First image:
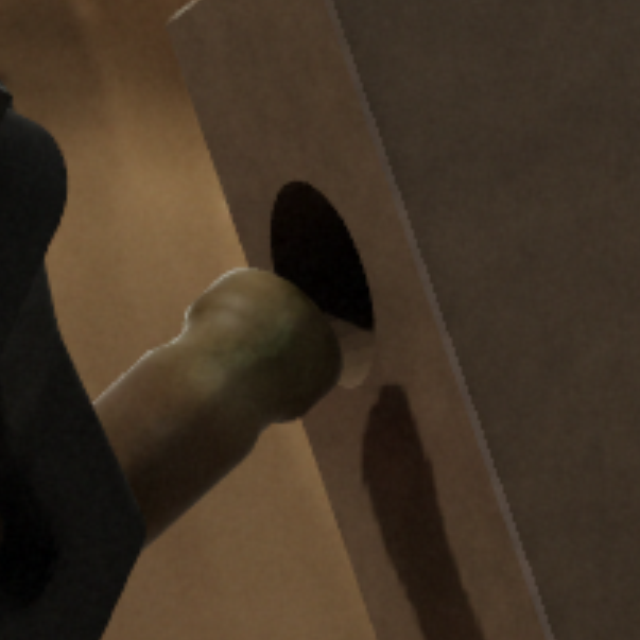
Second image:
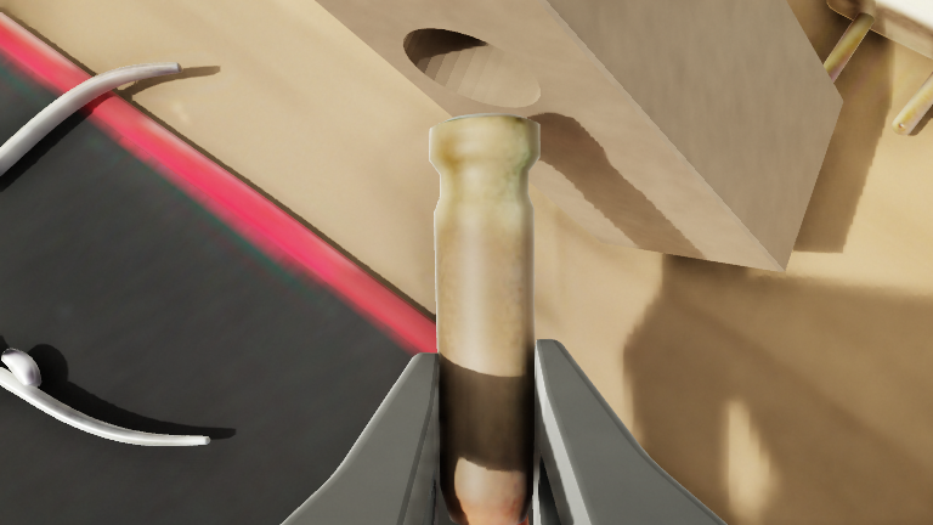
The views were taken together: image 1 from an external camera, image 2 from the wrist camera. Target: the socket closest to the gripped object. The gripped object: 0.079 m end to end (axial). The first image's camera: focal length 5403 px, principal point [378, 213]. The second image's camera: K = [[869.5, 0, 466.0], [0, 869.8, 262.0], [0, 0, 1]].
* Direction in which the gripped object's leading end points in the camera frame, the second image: [-0.04, -1.00, 0.04]
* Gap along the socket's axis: 5.9 mm
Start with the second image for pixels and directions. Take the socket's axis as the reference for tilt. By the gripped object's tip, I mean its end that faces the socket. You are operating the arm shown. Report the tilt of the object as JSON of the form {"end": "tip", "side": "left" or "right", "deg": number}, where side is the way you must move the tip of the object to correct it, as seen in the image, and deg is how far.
{"end": "tip", "side": "right", "deg": 26}
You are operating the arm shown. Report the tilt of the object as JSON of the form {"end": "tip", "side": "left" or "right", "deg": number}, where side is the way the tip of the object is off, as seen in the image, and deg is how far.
{"end": "tip", "side": "left", "deg": 26}
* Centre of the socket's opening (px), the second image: [470, 70]
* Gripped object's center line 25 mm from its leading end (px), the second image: [492, 308]
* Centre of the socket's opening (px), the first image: [321, 284]
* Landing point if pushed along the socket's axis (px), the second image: [500, 81]
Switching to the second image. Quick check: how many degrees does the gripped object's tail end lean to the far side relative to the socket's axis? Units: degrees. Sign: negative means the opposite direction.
7
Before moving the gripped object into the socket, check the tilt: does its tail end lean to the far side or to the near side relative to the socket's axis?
Far side
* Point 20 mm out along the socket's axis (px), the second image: [411, 202]
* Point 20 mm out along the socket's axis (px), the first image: [119, 346]
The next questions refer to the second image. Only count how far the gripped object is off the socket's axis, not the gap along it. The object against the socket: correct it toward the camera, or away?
away
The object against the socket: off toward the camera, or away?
toward the camera
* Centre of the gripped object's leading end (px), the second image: [484, 119]
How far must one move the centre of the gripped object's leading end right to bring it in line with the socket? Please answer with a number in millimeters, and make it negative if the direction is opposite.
-4.3
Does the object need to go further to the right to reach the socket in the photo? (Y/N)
N
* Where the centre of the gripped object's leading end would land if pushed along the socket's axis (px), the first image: [344, 306]
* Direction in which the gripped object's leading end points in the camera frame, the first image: [0.58, -0.58, 0.57]
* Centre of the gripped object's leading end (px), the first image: [285, 324]
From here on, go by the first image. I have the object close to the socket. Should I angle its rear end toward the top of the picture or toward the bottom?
Top
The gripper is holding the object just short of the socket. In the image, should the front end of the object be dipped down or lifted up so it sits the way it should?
down
